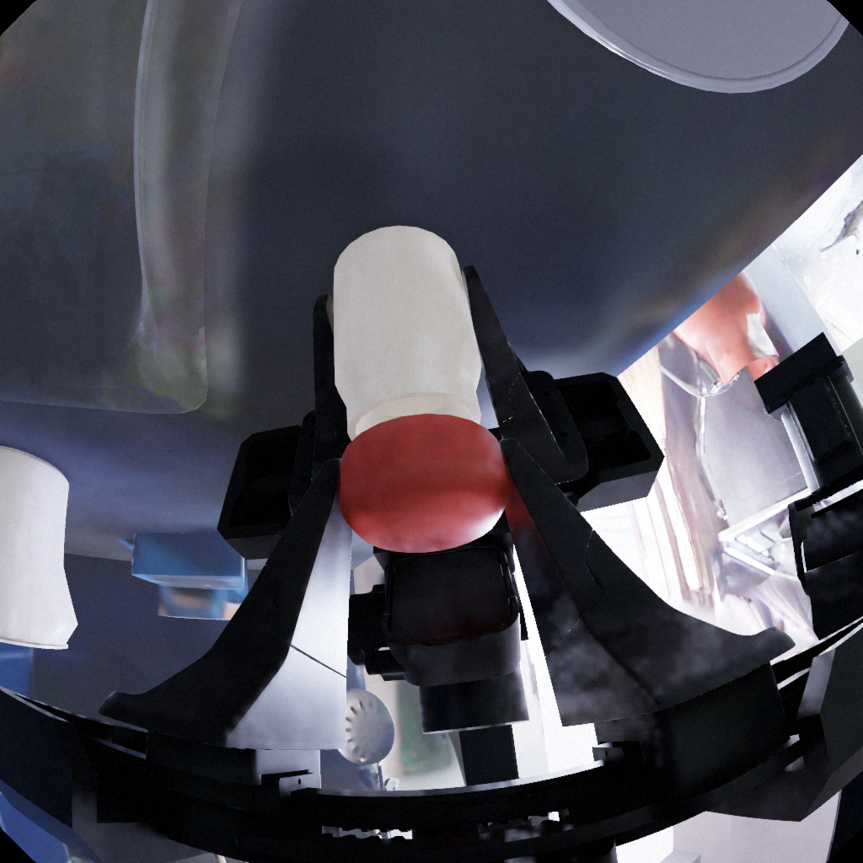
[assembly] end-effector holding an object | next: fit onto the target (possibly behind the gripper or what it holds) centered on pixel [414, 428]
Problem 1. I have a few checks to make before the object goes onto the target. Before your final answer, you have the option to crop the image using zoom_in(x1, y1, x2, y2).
zoom_in(280, 280, 570, 570)
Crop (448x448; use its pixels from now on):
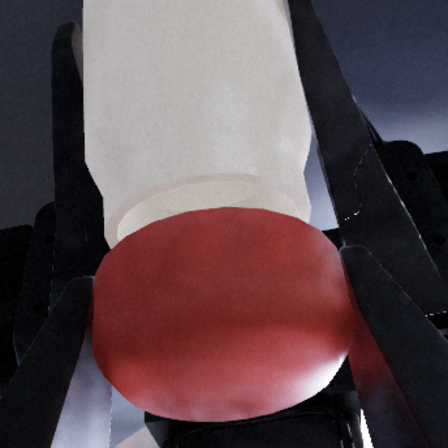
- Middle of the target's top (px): [208, 229]
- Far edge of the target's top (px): [214, 270]
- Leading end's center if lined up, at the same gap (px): [214, 274]
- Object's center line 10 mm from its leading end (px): [224, 341]
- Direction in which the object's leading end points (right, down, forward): [-0.10, -0.78, 0.62]
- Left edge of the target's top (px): [105, 242]
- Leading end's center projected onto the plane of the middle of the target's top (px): [213, 246]
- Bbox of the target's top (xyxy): [105, 174, 309, 271]
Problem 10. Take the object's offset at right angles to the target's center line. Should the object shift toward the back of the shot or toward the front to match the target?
Toward the front
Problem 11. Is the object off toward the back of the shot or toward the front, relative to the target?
Toward the back
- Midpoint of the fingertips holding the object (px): [207, 281]
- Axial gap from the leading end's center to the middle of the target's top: 8.0 mm
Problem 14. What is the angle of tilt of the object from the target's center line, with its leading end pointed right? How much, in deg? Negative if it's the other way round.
1.2
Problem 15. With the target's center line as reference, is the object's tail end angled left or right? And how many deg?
Left, 1.2°
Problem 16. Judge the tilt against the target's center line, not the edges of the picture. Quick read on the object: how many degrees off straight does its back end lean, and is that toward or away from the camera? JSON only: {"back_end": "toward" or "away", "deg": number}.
{"back_end": "toward", "deg": 12.1}
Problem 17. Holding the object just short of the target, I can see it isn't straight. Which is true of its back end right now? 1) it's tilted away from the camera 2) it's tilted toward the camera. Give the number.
2
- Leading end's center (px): [219, 289]
